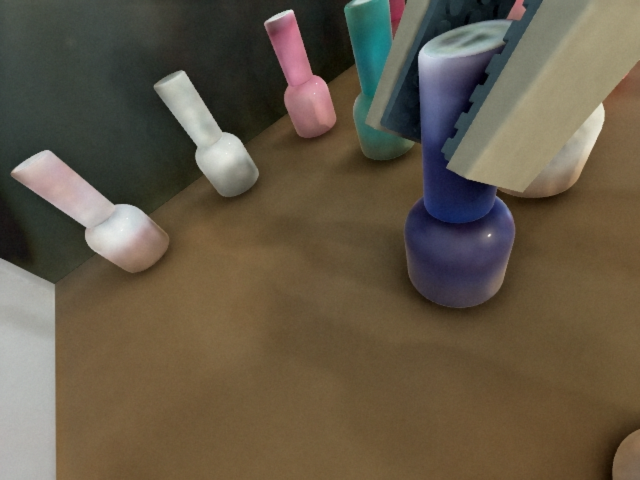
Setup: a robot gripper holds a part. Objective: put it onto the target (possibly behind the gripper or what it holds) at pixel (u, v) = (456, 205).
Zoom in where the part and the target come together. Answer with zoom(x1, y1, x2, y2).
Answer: zoom(320, 0, 640, 320)
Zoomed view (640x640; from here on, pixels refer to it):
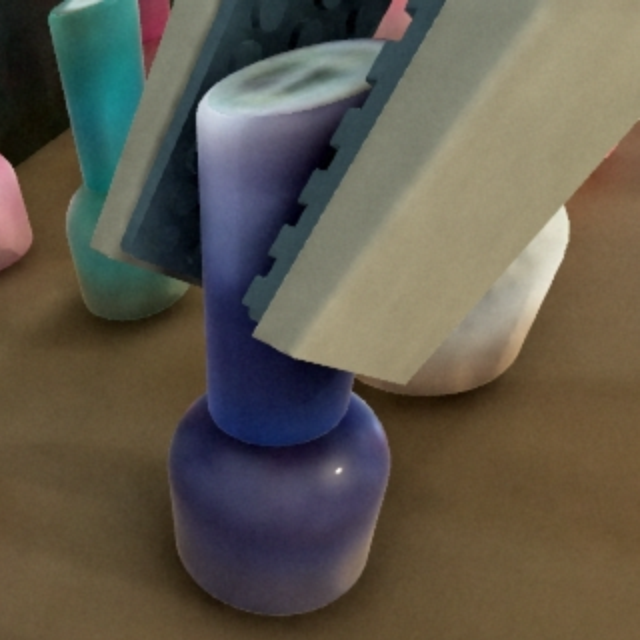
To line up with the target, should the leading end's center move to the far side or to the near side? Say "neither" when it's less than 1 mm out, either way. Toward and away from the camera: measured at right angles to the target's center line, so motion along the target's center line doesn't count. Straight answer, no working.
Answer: neither
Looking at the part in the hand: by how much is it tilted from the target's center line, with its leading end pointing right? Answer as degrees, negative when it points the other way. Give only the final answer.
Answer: -1
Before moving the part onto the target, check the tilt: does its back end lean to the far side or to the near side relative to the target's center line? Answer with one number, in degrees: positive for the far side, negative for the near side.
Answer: +1
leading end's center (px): (274, 403)
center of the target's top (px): (273, 411)
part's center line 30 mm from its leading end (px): (293, 169)
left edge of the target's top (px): (201, 411)
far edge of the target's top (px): (276, 365)
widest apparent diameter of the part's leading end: 139 px
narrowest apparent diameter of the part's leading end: 86 px
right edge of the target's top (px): (353, 411)
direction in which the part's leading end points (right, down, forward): [0.30, 0.63, 0.71]
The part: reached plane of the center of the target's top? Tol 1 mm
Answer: yes
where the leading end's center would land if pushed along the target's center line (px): (274, 408)
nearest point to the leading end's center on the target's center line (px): (273, 406)
